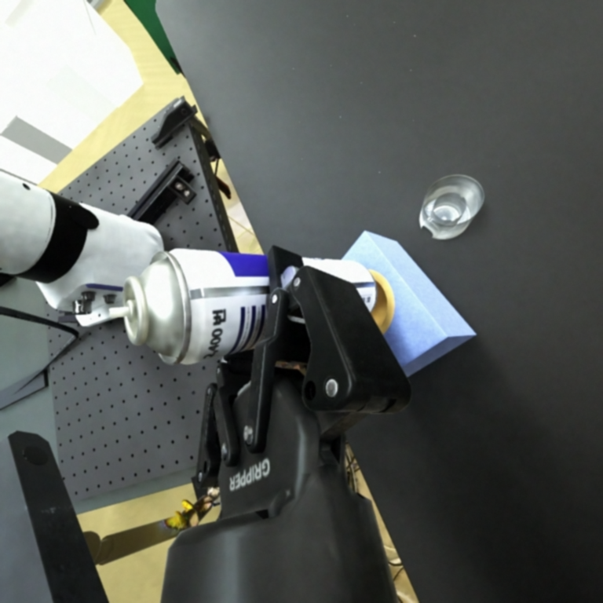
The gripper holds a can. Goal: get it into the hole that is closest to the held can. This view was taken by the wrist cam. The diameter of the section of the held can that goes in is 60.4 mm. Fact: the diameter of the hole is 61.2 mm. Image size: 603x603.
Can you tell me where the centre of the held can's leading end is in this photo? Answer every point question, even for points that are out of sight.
[350, 292]

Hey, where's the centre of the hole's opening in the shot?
[361, 305]

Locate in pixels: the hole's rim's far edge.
[340, 303]

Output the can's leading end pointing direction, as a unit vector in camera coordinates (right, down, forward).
[0.70, -0.07, 0.71]

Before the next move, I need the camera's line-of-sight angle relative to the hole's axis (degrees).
39

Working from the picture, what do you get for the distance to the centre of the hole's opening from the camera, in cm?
27.0 cm

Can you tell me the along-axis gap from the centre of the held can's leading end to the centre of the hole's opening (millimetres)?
22

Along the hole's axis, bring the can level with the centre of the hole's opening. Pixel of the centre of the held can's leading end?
[364, 294]

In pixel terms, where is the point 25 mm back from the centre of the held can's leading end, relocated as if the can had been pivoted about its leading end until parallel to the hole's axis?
[331, 290]

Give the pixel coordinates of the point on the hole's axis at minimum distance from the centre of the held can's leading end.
[346, 304]

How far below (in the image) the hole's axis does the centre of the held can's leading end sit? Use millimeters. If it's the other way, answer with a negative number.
-12

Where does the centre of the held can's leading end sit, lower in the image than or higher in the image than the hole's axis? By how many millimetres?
12 mm higher

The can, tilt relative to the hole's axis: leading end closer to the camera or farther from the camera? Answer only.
Farther

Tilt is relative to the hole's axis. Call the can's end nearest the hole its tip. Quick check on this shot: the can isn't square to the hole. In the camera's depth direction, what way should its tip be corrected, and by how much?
Toward the camera, 9°

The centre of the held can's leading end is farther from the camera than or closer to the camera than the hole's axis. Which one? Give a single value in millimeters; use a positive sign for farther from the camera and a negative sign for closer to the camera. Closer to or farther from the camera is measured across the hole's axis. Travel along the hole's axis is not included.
-3

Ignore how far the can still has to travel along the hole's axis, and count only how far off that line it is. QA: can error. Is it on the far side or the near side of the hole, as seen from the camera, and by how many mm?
Near side, 3 mm
